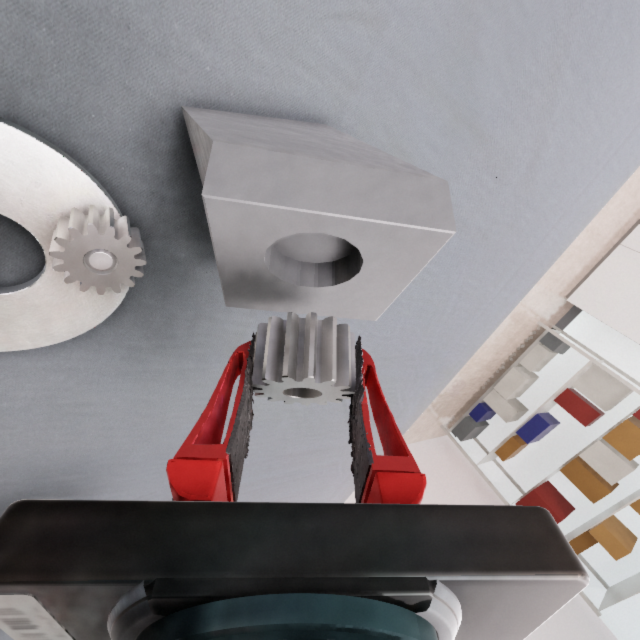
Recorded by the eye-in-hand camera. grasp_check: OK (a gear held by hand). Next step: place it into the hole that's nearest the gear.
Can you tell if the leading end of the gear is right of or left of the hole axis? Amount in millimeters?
left, 2.3 mm
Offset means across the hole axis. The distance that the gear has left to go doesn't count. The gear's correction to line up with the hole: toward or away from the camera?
Toward
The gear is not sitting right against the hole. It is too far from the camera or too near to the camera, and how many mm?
Too far from the camera, by 2.5 mm.
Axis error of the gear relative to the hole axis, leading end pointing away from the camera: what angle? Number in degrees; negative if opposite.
5
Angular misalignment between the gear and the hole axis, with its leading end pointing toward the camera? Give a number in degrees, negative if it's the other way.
-5
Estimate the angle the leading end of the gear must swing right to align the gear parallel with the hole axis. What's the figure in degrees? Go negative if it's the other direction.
0
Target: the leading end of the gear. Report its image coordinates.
(305, 335)
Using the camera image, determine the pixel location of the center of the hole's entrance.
(313, 263)
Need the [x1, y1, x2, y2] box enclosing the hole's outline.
[264, 232, 362, 287]
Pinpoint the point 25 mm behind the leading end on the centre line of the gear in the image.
(302, 392)
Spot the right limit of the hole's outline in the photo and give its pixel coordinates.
(362, 266)
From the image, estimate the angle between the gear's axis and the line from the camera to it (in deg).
65°
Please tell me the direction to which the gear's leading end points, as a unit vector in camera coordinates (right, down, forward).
[0.03, -0.88, 0.47]
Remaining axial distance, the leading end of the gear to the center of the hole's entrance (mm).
34.7 mm
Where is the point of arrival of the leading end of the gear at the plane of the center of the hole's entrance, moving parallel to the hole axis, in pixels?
(308, 266)
